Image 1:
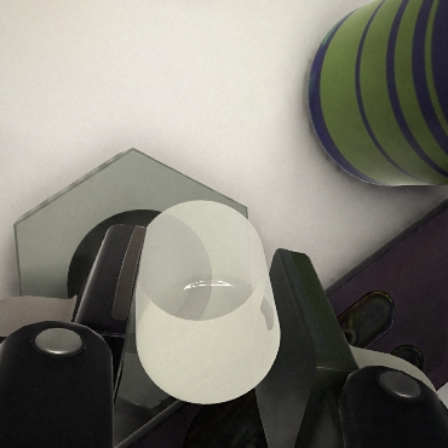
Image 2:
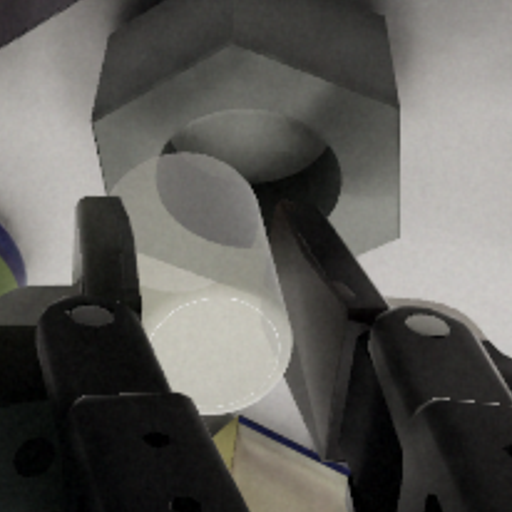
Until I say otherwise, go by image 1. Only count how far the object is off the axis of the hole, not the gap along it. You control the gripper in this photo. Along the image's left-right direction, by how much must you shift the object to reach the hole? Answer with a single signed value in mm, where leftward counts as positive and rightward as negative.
+11 mm
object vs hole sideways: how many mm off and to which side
11 mm, right
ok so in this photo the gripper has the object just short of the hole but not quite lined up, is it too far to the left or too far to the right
too far to the right
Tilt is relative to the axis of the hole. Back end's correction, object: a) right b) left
a
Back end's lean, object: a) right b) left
b
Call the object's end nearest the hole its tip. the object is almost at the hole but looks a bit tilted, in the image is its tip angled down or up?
its tip is angled up.
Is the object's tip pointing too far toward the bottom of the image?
No
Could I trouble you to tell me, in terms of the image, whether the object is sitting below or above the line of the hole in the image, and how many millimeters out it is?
Above, 4 mm
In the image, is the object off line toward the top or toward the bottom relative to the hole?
Toward the top
